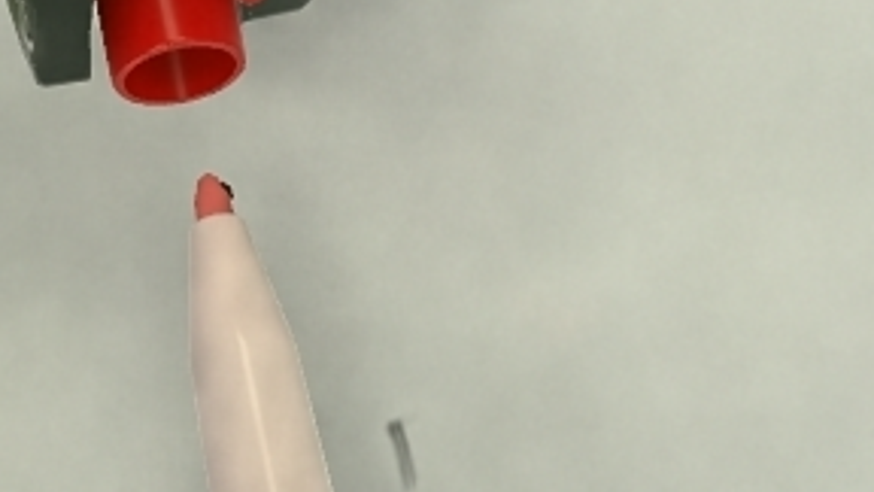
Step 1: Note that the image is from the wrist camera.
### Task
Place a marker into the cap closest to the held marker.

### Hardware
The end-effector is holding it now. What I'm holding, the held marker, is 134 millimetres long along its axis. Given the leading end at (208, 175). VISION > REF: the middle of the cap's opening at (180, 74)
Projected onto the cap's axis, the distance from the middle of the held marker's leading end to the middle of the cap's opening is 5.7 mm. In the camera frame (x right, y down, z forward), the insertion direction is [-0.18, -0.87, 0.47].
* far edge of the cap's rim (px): (185, 99)
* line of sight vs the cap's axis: 64°
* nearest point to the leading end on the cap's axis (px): (194, 141)
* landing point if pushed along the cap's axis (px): (194, 110)
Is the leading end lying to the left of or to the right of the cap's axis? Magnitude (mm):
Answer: 0.5 mm right
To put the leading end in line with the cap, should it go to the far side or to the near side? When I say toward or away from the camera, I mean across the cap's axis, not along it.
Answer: near side
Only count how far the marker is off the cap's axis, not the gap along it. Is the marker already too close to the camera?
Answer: No
